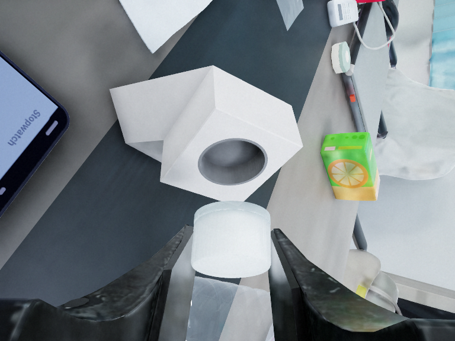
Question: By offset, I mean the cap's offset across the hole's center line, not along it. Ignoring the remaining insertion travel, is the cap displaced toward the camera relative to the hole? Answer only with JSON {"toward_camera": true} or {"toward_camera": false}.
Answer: {"toward_camera": true}

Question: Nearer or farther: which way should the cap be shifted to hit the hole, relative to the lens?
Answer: Farther

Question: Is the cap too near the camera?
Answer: Yes

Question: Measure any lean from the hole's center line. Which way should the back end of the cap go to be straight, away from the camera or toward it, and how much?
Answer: Toward the camera, 8 degrees.

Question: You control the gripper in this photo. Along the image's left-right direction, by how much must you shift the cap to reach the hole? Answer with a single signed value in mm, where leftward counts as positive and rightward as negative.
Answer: -2.4 mm

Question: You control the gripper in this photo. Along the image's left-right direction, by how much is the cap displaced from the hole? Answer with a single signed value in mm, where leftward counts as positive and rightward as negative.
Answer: +2.4 mm

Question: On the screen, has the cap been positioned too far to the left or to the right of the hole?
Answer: It has been positioned too far to the left.

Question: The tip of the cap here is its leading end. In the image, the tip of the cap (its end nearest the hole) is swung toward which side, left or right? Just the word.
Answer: right

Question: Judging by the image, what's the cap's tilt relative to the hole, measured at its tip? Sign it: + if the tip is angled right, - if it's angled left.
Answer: 5°
